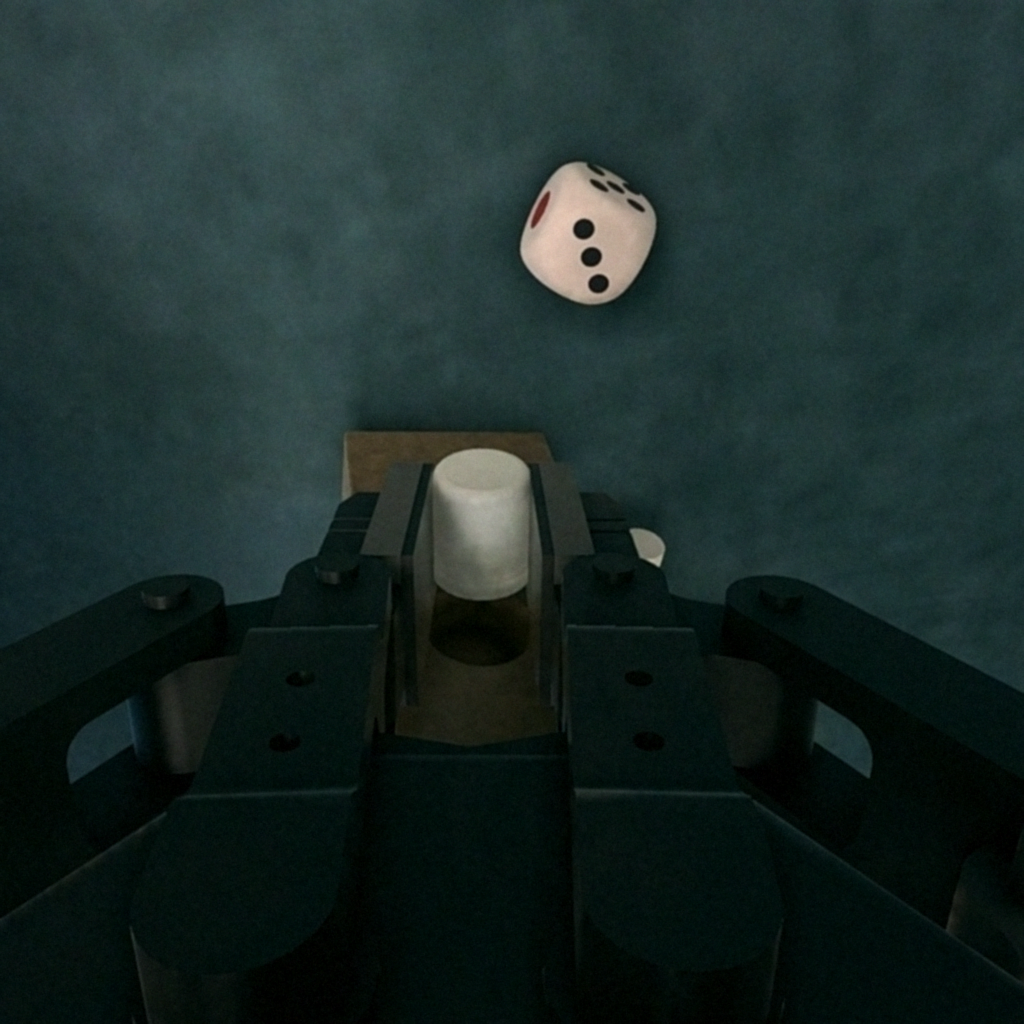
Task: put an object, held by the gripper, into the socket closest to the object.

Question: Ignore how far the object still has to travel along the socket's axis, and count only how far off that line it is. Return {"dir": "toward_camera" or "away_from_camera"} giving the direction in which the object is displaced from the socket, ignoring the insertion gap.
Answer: {"dir": "away_from_camera"}

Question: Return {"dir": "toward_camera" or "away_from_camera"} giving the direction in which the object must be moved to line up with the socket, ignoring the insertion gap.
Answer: {"dir": "toward_camera"}

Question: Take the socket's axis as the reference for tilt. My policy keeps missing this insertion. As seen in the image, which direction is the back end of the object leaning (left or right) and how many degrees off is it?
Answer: Left, 7 degrees

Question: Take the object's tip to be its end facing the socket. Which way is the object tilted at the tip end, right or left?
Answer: Right

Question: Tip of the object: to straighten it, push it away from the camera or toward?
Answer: Away

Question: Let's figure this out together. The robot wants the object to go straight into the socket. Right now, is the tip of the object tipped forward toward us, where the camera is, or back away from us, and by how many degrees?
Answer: Forward toward us, 5 degrees.

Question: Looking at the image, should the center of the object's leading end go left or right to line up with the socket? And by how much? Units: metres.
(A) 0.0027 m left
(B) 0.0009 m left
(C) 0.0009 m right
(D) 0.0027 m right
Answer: C

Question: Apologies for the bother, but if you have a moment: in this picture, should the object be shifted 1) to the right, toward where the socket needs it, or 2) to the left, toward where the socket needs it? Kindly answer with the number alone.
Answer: 1

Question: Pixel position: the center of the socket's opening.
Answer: (478, 623)

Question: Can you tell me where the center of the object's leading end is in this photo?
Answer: (481, 569)

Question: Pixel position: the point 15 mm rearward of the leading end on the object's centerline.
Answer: (481, 490)

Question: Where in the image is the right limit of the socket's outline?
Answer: (534, 632)

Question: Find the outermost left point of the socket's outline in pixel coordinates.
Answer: (422, 614)

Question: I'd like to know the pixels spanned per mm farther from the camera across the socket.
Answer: 4.5

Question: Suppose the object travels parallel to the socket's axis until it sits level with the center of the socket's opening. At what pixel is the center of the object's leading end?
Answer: (477, 594)

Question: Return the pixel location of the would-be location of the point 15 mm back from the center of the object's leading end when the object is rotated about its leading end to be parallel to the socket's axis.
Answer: (493, 496)
